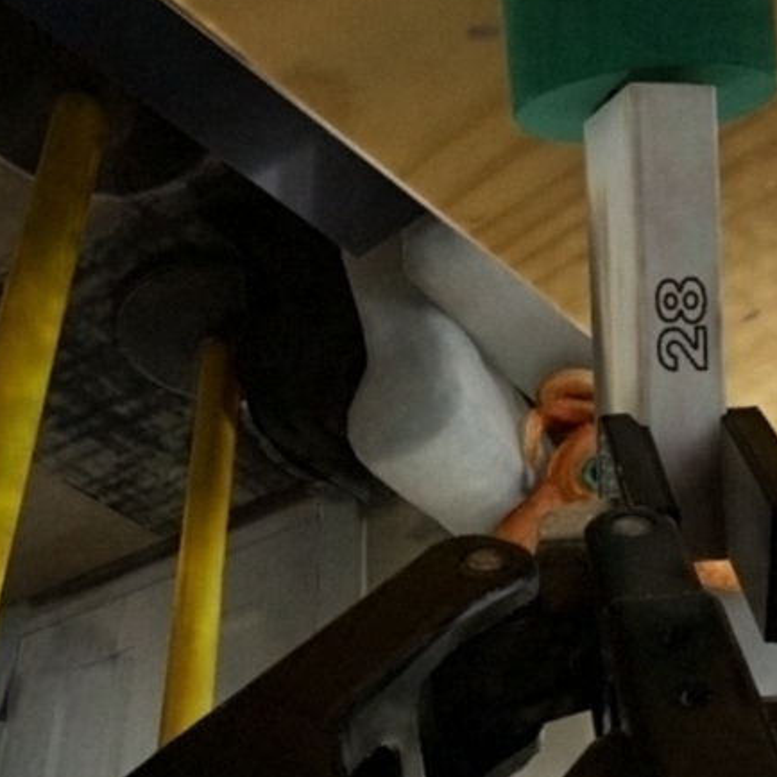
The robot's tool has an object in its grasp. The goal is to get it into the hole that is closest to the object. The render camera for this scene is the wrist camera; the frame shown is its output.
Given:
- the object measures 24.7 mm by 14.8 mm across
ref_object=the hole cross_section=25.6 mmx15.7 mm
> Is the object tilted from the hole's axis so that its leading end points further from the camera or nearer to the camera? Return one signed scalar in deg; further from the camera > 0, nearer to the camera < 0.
-0.5
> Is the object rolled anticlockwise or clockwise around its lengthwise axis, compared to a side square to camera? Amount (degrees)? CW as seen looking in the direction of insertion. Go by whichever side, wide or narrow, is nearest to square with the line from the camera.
clockwise, 20.9°
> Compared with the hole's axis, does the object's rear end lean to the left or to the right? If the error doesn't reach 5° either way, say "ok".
ok
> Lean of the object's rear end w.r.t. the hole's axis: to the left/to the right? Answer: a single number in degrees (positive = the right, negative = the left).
-2.9
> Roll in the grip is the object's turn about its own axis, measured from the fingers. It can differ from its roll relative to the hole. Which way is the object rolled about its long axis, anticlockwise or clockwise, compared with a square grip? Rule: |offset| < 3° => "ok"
clockwise
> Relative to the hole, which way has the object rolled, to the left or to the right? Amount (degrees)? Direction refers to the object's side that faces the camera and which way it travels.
right, 10.5°
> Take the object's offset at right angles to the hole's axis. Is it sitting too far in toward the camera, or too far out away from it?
Too far in toward the camera
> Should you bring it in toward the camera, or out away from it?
Out away from it
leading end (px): [645, 103]
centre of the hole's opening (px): [644, 108]
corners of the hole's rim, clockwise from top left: [610, 89], [705, 82], [674, 124], [591, 131]
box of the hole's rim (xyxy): [591, 82, 705, 131]
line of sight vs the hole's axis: 74.9°
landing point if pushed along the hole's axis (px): [644, 92]
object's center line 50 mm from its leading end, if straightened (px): [672, 403]
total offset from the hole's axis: 9.6 mm
